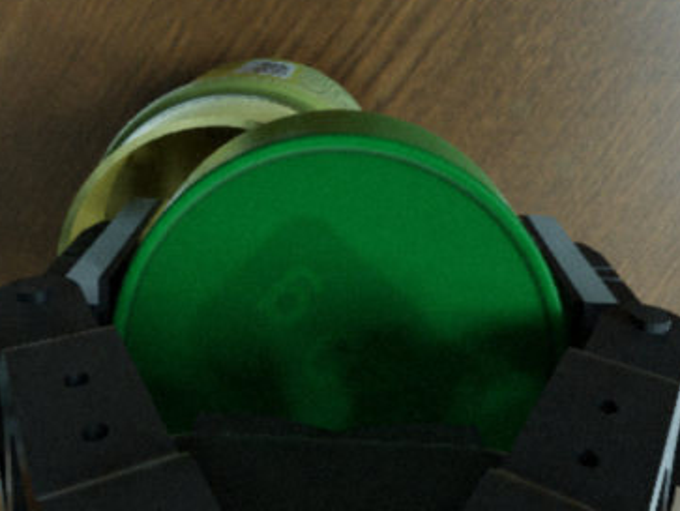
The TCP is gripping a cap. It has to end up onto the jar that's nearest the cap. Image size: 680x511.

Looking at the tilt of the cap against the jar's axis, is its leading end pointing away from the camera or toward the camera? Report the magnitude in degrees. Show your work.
If it were straight, the cap would be seen about 25° from end-on
It's seen about 21° from end-on
Its tail end leans 25 - 21 = 4° toward the camera, so its leading end points away from the camera
So: away, 4°
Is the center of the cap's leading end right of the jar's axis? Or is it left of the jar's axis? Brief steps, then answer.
Leading end at [338, 303], jar at [220, 279]
Gap along the axis ≈ 7.3 mm
Pushed straight on, it lands at [339, 286]
Its miss has a component of 117.1 px right
Scale that way ≈ 5.41 px/mm
Offset = 117.1 / 5.41 = 21.6 mm
So: right
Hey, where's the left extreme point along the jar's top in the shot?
[56, 243]
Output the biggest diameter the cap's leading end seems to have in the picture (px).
392 px
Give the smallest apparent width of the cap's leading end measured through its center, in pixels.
380 px
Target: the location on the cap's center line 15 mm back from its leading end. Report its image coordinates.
[337, 340]
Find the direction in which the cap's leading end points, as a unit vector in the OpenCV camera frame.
[0.02, -0.06, 1.00]
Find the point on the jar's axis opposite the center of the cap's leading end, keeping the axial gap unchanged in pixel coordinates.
[213, 296]
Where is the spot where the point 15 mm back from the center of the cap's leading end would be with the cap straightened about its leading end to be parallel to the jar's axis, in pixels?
[337, 346]
